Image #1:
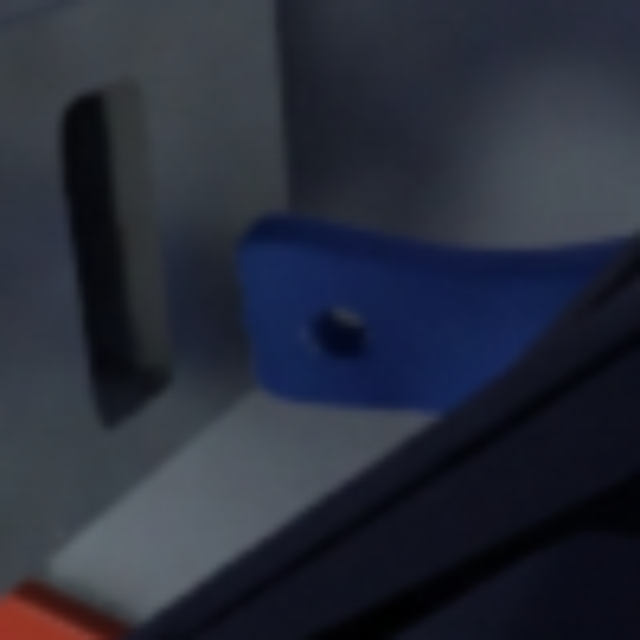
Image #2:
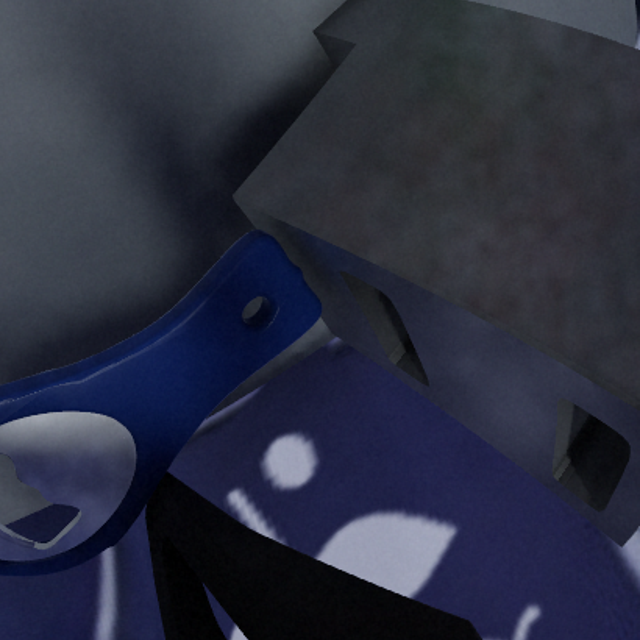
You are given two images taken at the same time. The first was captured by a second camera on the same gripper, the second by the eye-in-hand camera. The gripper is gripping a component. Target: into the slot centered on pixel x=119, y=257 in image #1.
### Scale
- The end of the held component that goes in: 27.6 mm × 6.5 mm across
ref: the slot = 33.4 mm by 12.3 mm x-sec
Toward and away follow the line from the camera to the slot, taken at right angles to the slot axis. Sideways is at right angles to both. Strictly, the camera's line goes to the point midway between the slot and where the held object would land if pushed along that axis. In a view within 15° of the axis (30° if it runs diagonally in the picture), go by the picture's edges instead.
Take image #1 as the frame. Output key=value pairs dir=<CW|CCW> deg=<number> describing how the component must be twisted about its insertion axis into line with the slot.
dir=CW deg=11.0

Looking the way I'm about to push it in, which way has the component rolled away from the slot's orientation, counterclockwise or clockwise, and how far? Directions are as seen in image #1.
Counterclockwise, 11.0°.

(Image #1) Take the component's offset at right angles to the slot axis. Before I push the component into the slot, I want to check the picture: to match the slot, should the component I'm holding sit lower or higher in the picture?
higher

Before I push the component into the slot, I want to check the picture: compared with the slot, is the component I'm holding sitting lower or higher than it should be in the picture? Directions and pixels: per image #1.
lower

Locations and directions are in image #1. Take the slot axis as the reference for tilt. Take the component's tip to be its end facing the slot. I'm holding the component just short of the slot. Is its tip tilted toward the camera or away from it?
Toward the camera.

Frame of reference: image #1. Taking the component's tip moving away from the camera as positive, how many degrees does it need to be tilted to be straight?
7.0°

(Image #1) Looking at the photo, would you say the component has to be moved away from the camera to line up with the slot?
No

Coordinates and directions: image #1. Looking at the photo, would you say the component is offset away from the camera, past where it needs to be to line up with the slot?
Yes
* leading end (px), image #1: (248, 304)
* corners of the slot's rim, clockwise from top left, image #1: (53, 107), (140, 70), (175, 383), (98, 440)
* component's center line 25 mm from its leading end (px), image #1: (471, 336)
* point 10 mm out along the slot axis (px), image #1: (213, 273)
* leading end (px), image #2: (296, 265)
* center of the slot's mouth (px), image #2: (390, 334)
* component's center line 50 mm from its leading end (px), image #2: (96, 439)
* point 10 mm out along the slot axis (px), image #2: (355, 378)
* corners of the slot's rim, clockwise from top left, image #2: (336, 267), (390, 295), (433, 391), (390, 362)
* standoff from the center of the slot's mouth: 1.7 mm
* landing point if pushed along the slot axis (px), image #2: (302, 258)
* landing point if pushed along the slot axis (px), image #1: (233, 301)

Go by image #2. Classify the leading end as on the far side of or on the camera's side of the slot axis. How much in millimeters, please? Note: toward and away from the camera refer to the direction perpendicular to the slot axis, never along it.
far side, 1.2 mm

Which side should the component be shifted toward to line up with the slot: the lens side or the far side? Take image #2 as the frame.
the lens side
